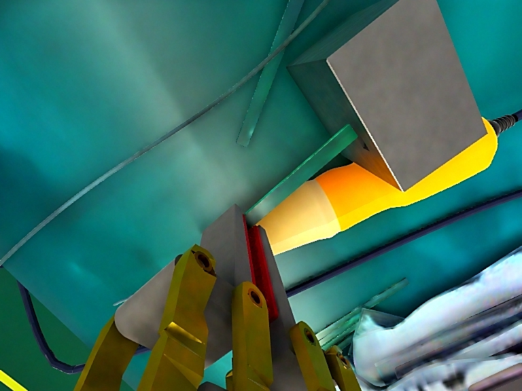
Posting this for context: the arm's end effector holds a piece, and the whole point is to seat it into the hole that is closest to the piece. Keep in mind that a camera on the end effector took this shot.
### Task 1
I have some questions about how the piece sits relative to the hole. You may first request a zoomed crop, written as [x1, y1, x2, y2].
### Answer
[290, 50, 390, 150]
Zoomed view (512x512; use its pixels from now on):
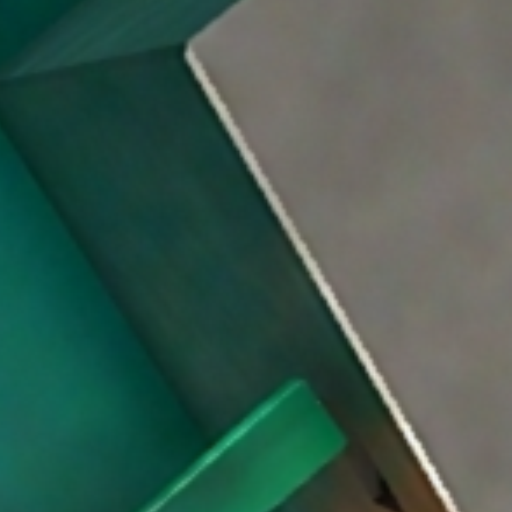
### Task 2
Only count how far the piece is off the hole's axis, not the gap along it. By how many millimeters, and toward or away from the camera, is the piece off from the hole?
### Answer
7.8 mm toward the camera.
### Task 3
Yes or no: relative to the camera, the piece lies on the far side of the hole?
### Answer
No
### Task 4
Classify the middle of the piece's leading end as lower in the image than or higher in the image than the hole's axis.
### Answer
higher
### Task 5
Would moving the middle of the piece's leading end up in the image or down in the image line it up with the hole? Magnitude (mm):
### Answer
5.3 mm down
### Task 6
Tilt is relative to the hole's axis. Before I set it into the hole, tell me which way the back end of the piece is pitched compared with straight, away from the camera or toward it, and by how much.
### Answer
Away from the camera by 4°
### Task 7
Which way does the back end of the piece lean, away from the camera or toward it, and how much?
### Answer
Away from the camera, 4 degrees.
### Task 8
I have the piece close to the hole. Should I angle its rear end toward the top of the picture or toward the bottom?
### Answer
Top
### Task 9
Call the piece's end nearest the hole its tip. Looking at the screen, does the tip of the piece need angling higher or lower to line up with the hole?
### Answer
Lower
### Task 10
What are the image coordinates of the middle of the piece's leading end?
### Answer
(323, 408)
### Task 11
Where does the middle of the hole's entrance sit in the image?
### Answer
(357, 455)
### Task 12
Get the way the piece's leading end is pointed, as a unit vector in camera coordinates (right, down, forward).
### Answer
[0.74, -0.65, -0.20]
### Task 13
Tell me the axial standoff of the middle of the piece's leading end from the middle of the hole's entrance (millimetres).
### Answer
1.9
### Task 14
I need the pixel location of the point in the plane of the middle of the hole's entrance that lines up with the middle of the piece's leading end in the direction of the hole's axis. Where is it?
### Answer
(340, 395)
